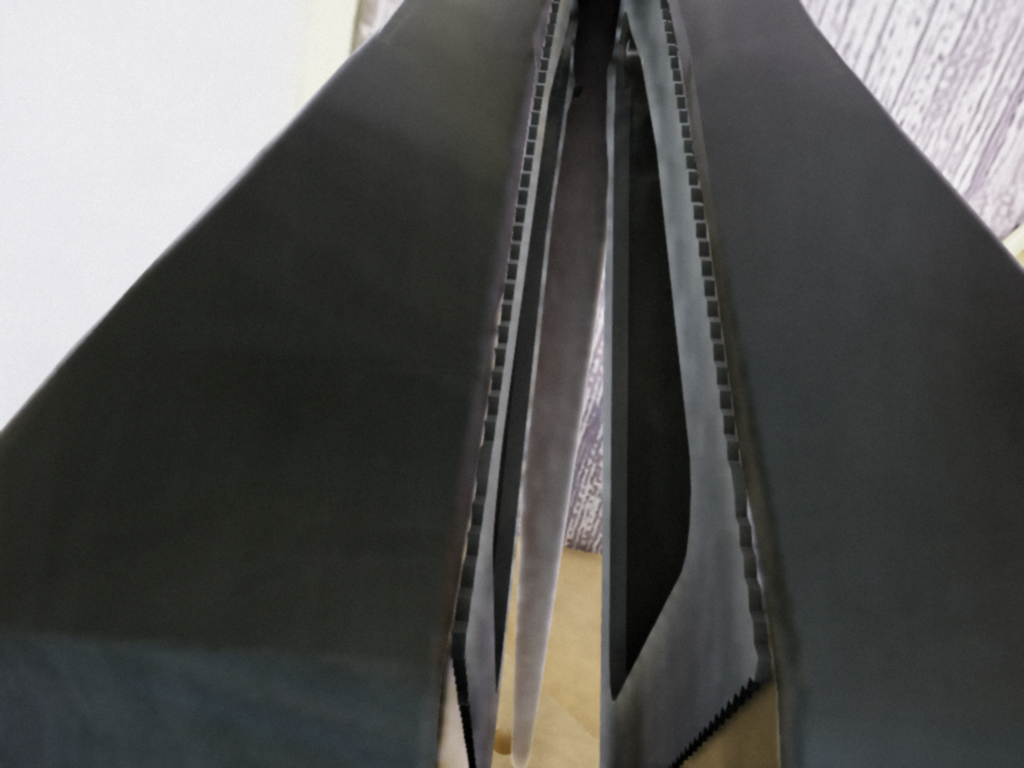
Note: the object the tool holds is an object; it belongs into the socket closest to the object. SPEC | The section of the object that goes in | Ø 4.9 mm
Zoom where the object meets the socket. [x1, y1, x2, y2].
[450, 628, 590, 768]
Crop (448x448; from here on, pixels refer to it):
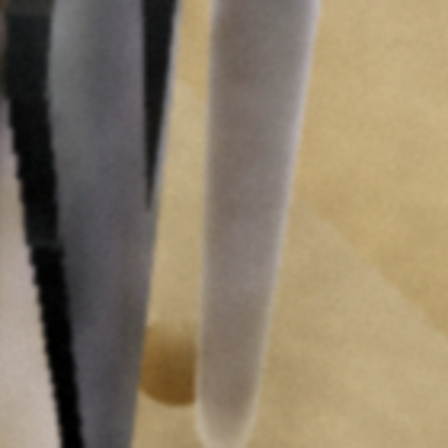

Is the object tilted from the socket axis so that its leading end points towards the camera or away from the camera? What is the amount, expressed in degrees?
Away, 12 deg

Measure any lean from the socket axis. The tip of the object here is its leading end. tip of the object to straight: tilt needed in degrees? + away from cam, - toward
-12°

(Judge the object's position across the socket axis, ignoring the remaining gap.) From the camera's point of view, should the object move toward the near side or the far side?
Toward the far side.

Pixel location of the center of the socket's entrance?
(177, 361)

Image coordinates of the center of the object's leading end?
(224, 428)

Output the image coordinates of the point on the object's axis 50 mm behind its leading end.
(254, 118)

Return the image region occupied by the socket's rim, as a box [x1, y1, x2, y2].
[128, 318, 226, 406]

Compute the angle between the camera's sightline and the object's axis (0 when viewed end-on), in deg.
19 deg

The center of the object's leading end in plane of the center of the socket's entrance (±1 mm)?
No

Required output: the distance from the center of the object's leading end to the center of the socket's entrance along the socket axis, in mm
8 mm
